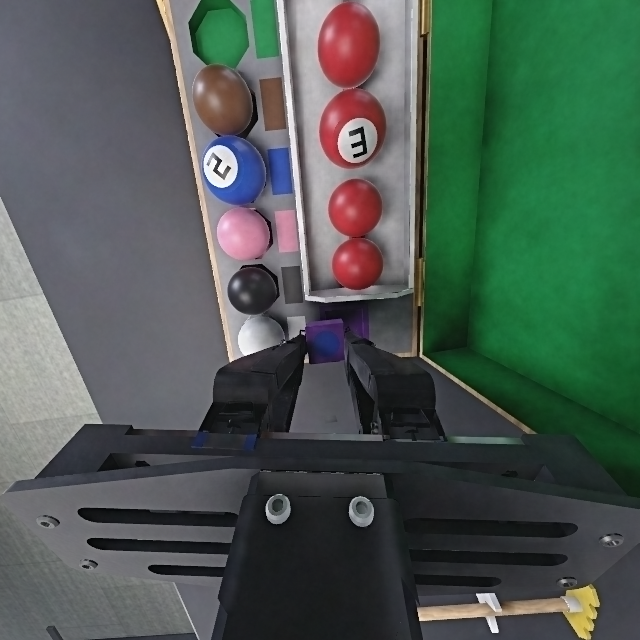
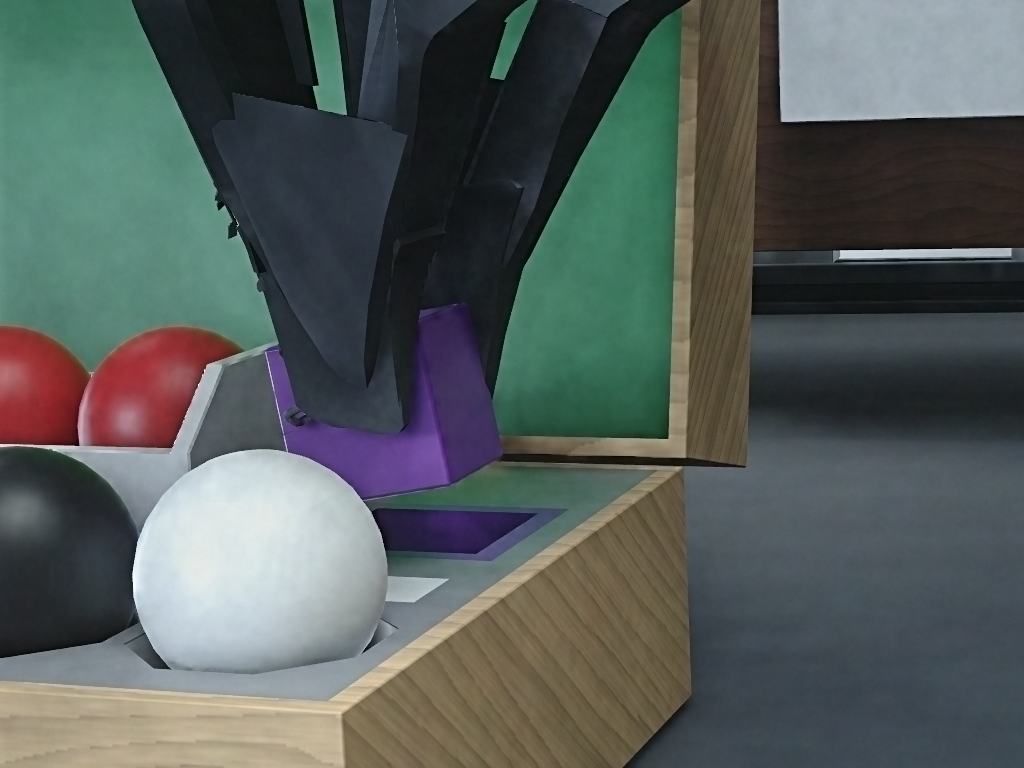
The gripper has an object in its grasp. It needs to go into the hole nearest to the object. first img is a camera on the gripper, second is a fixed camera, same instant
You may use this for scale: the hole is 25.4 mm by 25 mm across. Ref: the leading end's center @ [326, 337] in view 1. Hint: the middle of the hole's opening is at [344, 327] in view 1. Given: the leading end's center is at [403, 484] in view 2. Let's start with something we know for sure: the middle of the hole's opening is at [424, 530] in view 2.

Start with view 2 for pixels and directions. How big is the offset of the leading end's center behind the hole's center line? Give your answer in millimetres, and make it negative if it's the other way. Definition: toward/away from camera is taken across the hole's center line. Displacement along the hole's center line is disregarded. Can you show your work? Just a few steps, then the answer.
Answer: View 2: leading end at [403, 484], hole at [424, 530]
View 1: leading end at [326, 337], hole at [344, 327]
Let g be the gap along the axis, d the offset away from view 2's camera, and s the offset to the right in view 2
s ≈ -2.5 mm
In view 2 it looks 6.3 mm out along the axis: 0.98 g + 0.22 d = 6.3
In view 1 it looks -12.5 mm across the axis (right is positive): 0.96 d + 0.29 s = -12.5
Solving: g = 9.2 mm, d = -12.3 mm
Answer: -12.3
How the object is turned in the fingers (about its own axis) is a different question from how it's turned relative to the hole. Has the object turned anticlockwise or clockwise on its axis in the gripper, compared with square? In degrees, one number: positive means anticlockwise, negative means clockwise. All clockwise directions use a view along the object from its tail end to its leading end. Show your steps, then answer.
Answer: Across its leading end, its midline runs from [329, 496] to [479, 471]
Square in the fingers, that would run from [334, 494] to [475, 473]
So it's rolled about 7° anticlockwise
Answer: 7
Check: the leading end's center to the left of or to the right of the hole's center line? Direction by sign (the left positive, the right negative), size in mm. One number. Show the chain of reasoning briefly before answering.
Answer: Leading end at [403, 484], hole at [424, 530]
Gap along the axis ≈ 9.2 mm
Pushed straight in, it lands at [407, 550]
Its miss has a component of 18.5 px to the left
Scale that way ≈ 7.28 px/mm
Offset = 18.5 / 7.28 = 2.5 mm
Answer: 2.5
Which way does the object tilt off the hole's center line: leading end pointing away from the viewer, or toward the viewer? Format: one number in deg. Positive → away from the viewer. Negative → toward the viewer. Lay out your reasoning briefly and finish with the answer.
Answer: If it were straight, the object would be seen about 79° from end-on
It's seen about 83° from end-on
Its tail end leans 83 - 79 = 4° away from the viewer, so its leading end points toward the viewer
Answer: -4
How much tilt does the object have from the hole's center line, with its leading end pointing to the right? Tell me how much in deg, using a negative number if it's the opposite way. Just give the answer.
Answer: 9
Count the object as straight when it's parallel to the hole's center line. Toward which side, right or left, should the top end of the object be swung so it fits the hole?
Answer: right
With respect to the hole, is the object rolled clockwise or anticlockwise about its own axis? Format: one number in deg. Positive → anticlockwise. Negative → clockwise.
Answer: 3
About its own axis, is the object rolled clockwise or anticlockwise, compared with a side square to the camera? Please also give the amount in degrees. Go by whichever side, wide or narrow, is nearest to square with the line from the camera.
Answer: Clockwise, 22 degrees
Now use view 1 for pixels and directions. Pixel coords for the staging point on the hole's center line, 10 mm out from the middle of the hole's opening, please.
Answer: [345, 332]
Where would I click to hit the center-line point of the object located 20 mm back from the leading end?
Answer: [326, 343]
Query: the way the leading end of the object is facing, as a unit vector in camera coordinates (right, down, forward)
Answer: [0.03, -0.11, 0.99]
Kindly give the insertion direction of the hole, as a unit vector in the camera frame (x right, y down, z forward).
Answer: [0.03, -0.28, 0.96]
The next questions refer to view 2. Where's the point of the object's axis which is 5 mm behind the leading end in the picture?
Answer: [396, 447]
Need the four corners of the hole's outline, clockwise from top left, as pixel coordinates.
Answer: [304, 547], [380, 507], [539, 513], [473, 554]
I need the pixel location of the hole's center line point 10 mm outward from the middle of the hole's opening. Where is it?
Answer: [421, 460]
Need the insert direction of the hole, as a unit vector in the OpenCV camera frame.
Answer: [0.05, 0.99, 0.16]
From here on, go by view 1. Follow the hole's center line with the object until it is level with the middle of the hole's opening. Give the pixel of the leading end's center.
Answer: [326, 332]
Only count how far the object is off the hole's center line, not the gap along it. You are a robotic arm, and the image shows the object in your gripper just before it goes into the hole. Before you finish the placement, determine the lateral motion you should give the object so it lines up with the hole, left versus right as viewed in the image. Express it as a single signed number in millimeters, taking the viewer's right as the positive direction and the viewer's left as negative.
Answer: +12.3 mm
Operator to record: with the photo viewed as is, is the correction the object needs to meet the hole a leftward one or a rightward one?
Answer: Rightward
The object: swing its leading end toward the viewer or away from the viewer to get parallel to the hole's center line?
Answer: Toward
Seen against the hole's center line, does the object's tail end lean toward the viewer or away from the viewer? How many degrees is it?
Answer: Toward, 10 degrees
